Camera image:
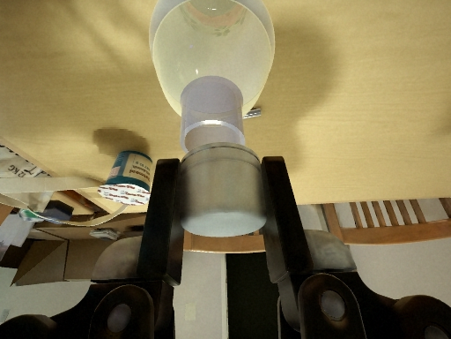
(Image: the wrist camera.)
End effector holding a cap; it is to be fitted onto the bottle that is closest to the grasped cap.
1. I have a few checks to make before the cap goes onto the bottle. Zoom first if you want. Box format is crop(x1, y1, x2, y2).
crop(110, 90, 300, 280)
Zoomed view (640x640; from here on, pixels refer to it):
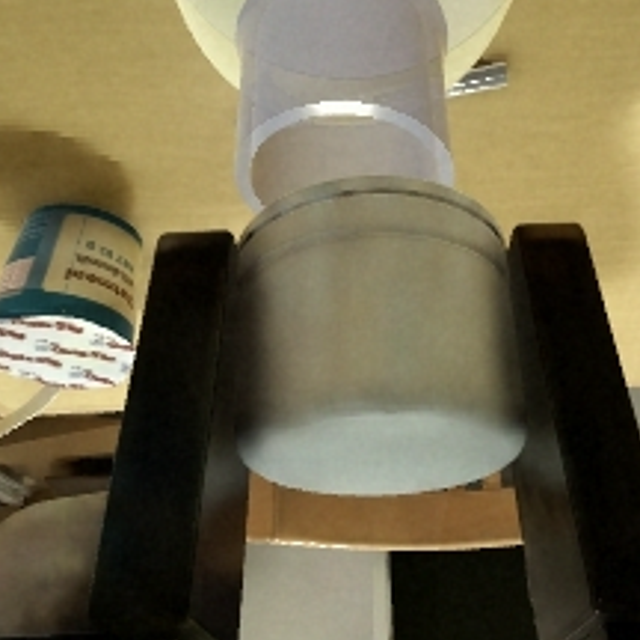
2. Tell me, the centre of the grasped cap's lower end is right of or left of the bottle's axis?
Right
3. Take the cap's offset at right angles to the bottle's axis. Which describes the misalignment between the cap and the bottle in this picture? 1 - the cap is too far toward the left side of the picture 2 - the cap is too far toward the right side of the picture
2
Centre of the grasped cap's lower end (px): x=370, y=258
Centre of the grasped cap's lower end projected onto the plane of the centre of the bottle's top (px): x=369, y=221
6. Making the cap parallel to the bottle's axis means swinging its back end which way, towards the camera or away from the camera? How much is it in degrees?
0 degrees
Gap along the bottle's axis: 5 mm
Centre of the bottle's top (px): x=346, y=183
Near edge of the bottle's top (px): x=343, y=100
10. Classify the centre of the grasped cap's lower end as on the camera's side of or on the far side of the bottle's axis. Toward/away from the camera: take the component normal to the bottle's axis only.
Far side
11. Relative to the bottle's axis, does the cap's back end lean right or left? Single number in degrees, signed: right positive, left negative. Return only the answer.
1
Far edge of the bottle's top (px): x=348, y=246
